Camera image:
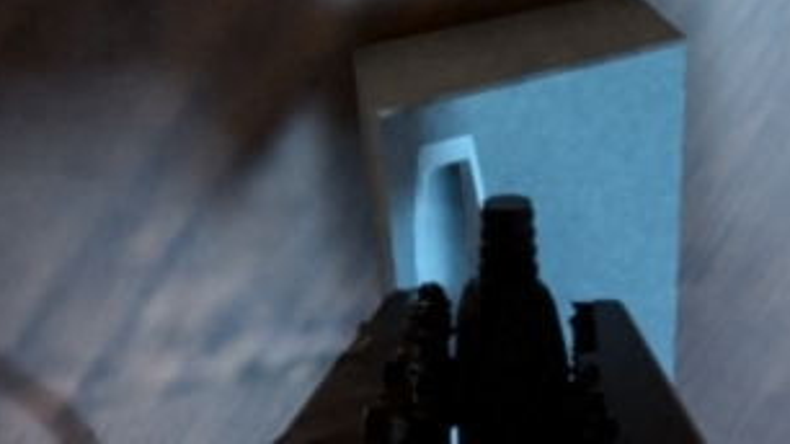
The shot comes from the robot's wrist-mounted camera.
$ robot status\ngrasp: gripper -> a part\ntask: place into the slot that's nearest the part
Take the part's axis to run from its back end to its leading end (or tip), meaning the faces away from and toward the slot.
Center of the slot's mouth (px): (457, 301)
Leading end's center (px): (486, 381)
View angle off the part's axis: 32°

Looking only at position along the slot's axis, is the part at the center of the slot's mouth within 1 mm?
No
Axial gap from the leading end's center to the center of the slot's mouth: 18.7 mm

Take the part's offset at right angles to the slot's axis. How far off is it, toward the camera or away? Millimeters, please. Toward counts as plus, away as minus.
+7.4 mm

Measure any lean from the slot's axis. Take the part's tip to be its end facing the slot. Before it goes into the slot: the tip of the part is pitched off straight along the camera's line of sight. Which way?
Away from the lens

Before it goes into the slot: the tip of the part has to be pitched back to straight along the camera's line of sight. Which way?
Toward the lens

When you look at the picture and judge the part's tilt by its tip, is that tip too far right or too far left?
The tip is too far left.

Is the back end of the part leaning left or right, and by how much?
Right, 6°
